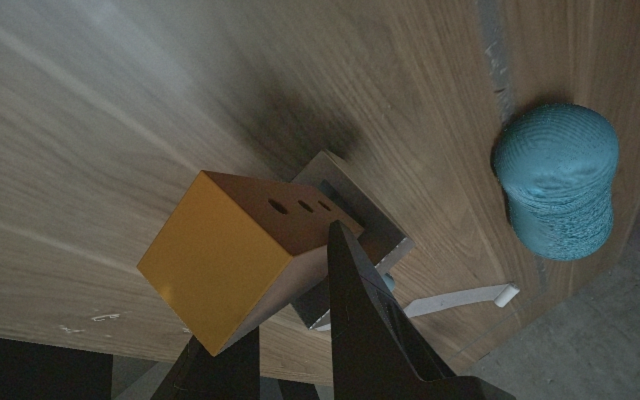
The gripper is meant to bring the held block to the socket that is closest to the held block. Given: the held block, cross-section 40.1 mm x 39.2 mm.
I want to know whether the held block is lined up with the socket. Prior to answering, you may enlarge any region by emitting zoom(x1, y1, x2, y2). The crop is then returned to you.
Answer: zoom(120, 50, 450, 380)
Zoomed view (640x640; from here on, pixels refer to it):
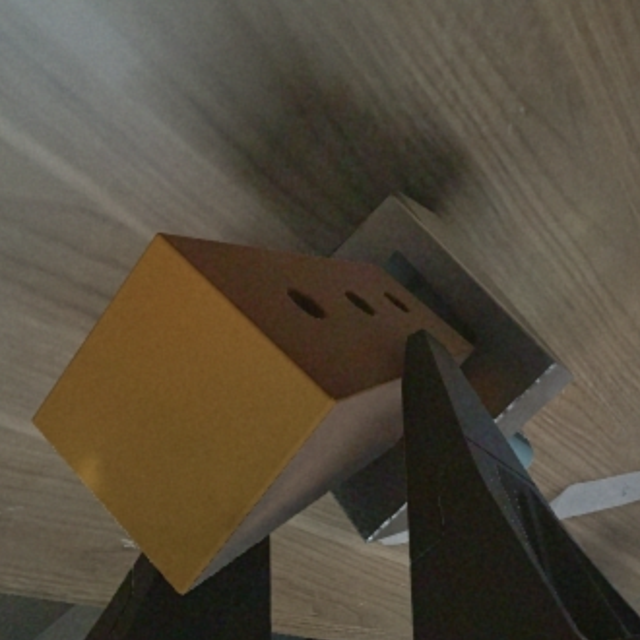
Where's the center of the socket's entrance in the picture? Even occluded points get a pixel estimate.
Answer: (390, 335)
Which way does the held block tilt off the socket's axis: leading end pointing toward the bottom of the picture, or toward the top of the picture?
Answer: up
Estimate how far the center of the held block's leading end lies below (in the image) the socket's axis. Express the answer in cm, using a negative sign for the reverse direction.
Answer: 0.63
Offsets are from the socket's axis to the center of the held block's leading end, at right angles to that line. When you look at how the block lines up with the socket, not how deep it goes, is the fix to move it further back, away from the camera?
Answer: Yes
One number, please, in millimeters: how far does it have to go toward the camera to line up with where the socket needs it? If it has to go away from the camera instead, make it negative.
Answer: -3.7 mm
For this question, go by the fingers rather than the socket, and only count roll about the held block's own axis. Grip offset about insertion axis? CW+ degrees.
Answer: -25°
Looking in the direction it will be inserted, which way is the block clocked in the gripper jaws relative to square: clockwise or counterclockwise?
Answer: Counterclockwise
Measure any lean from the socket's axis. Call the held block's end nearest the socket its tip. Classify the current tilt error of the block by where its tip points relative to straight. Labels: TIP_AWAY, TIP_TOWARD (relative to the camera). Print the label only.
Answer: TIP_AWAY
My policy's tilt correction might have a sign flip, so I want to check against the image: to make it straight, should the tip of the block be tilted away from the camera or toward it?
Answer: The tip should be tilted toward the camera.
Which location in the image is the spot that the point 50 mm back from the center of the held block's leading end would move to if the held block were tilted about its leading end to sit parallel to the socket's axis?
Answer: (303, 328)
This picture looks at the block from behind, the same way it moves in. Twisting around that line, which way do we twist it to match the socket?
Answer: Clockwise.
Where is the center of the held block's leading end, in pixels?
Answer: (385, 355)
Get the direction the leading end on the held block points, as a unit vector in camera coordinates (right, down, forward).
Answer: [0.32, 0.01, 0.95]
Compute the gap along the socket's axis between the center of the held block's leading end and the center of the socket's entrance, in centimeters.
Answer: 0.66 cm
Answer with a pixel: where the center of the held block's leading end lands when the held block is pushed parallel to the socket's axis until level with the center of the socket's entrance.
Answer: (393, 358)
